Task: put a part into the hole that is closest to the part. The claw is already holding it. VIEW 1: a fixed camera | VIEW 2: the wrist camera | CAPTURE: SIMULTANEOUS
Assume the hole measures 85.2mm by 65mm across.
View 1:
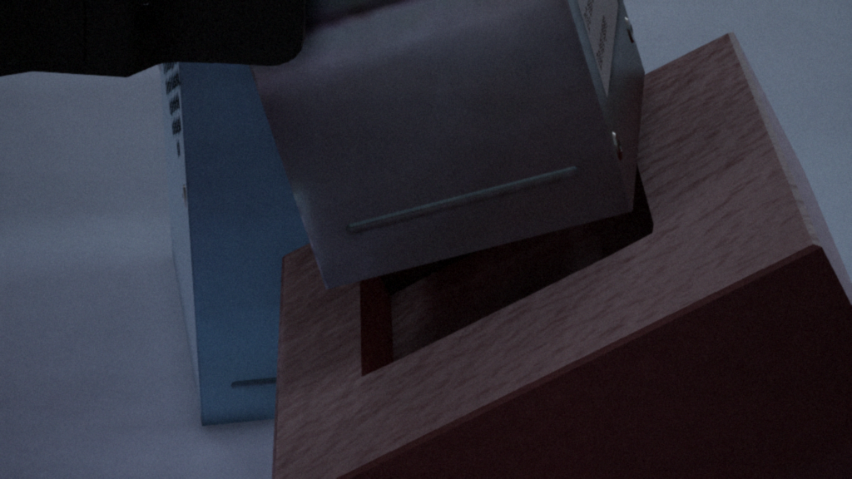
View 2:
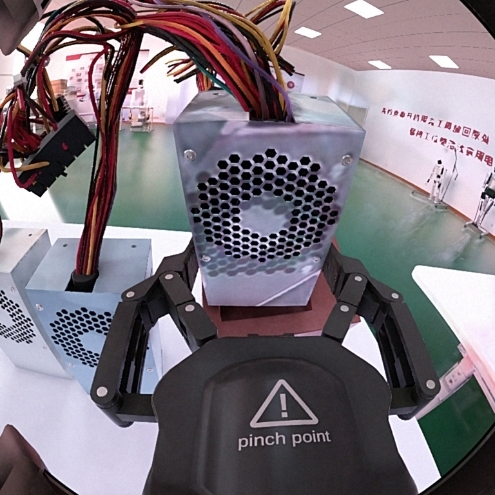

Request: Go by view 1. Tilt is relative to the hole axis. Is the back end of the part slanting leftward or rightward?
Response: It slants rightward.
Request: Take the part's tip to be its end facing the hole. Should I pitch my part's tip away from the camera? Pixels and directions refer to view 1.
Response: No.
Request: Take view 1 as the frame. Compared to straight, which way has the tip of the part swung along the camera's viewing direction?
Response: Away from the camera
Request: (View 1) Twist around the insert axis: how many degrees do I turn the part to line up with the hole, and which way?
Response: 7°, counterclockwise
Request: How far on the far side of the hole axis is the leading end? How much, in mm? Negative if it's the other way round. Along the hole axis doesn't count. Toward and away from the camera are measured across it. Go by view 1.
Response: 4.7
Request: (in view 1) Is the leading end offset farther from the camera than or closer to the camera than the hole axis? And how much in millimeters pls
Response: Farther, 4.7 mm
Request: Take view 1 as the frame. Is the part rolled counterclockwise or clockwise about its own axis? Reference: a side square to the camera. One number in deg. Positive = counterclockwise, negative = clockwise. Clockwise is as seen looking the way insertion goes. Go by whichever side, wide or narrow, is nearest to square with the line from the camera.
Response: -10
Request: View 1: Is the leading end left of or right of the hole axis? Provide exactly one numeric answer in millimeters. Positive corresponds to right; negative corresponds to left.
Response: 4.9
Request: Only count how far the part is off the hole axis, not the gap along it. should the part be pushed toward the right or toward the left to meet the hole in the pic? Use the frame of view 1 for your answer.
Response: toward the left
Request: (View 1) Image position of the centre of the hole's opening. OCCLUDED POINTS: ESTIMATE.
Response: [498, 235]
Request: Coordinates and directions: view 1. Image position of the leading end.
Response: [492, 176]
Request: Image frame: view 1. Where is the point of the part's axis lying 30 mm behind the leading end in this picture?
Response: [450, 45]
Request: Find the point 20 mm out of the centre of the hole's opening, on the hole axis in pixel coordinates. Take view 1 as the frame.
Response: [454, 154]
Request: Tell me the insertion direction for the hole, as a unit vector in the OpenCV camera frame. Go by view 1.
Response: [0.46, 0.84, 0.30]
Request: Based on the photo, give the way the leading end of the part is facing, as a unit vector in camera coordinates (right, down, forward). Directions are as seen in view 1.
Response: [0.30, 0.89, 0.33]
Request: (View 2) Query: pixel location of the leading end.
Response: [257, 275]
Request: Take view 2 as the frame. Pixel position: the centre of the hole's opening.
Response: [262, 283]
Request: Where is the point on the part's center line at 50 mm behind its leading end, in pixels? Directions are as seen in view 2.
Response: [259, 236]
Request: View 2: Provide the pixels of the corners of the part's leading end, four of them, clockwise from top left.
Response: [214, 248], [297, 249], [306, 305], [208, 305]
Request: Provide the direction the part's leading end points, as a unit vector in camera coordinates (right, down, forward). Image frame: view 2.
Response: [-0.01, 0.67, 0.75]
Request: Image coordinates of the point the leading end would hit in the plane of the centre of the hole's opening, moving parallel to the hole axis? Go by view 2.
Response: [256, 279]
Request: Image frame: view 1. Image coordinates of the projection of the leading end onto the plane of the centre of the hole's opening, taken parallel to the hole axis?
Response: [515, 218]
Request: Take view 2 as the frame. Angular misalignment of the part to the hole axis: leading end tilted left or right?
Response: Right
